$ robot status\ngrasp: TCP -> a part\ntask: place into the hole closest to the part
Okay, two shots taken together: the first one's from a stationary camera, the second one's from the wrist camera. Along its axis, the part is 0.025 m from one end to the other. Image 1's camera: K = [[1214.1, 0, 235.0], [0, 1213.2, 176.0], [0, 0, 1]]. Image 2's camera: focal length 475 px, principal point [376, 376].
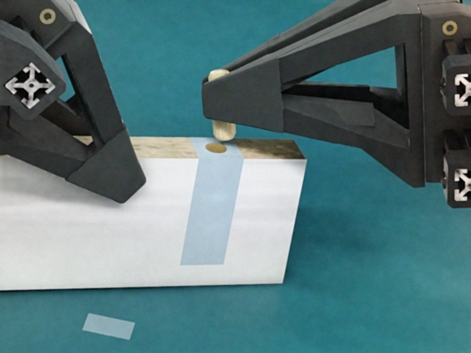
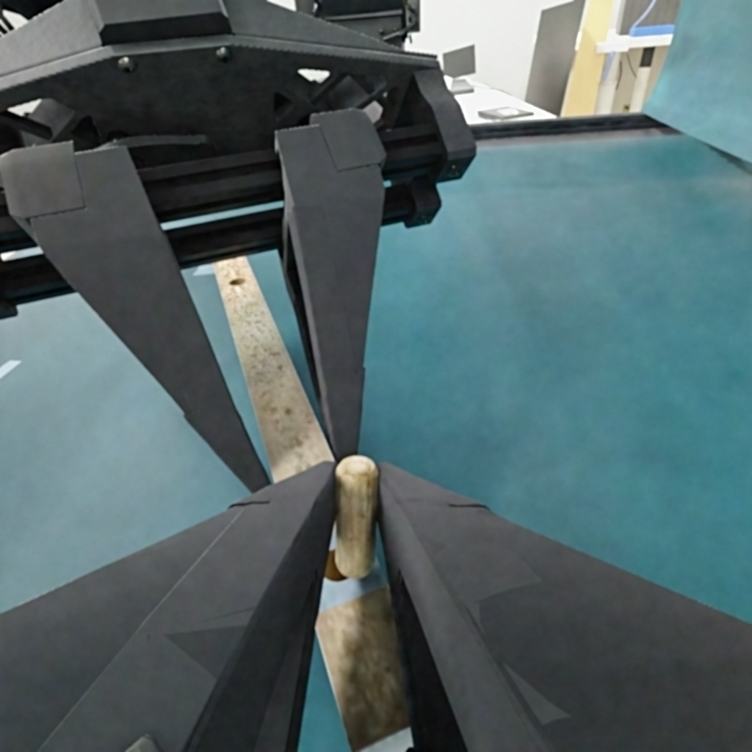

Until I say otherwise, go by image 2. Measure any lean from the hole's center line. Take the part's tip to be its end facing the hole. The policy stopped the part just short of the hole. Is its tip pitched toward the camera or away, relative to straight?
Its tip is pitched toward the camera.

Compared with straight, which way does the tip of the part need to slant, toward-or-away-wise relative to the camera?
Away from the camera

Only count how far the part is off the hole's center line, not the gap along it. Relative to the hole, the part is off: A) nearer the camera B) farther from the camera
A

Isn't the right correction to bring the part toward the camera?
No

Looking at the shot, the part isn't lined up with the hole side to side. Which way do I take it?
Left

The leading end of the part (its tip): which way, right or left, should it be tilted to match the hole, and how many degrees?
Right, 8°

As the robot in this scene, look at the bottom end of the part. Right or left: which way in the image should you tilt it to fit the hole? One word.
right
